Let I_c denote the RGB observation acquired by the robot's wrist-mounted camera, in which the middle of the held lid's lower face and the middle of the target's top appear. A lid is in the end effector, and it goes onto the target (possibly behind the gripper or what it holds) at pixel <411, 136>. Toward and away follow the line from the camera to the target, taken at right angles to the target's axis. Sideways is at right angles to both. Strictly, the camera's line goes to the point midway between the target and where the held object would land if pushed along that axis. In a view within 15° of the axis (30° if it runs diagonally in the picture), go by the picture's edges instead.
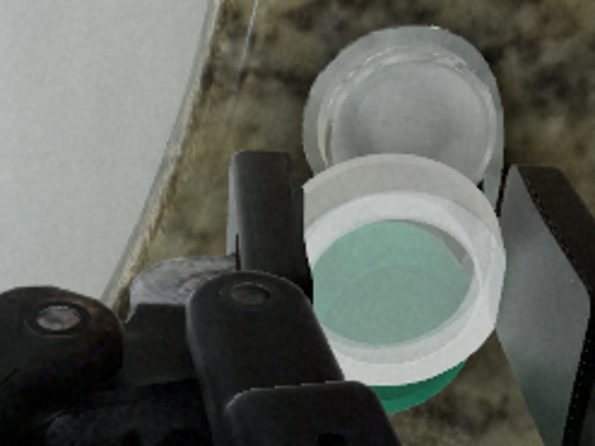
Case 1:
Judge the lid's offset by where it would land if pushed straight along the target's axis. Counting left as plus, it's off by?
12.5 mm

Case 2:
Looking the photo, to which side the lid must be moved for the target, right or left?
Right

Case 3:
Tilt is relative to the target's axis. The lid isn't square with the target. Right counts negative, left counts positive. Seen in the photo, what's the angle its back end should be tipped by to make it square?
-7°
